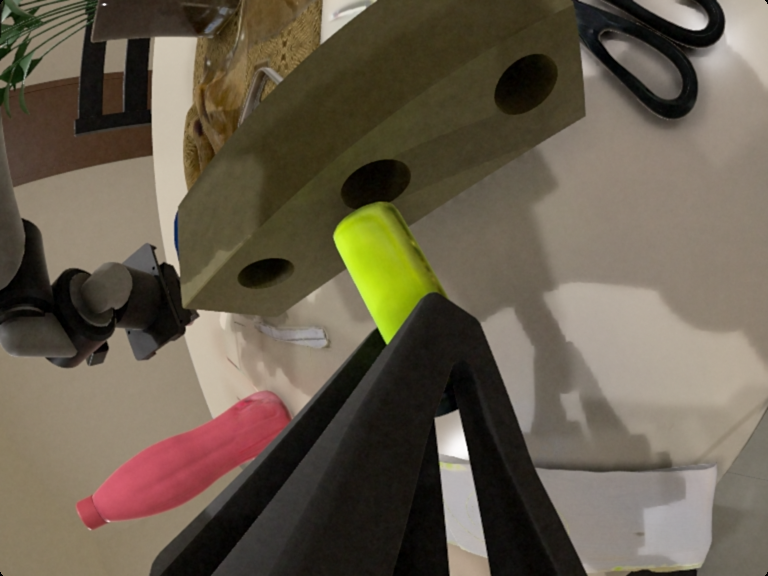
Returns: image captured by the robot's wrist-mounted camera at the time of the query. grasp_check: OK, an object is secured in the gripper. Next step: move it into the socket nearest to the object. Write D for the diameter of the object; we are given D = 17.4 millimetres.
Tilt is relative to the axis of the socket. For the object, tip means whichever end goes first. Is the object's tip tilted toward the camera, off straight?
Yes.
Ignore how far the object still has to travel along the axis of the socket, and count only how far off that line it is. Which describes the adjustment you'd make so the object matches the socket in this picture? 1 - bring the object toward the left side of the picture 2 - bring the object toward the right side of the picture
2
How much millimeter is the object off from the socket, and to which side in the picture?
6.4 mm to the left
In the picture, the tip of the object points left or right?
left
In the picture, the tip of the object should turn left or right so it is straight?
right
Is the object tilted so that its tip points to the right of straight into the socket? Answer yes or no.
no
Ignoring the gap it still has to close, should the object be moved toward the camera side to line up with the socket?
Yes
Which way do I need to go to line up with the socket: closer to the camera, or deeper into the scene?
Closer to the camera.
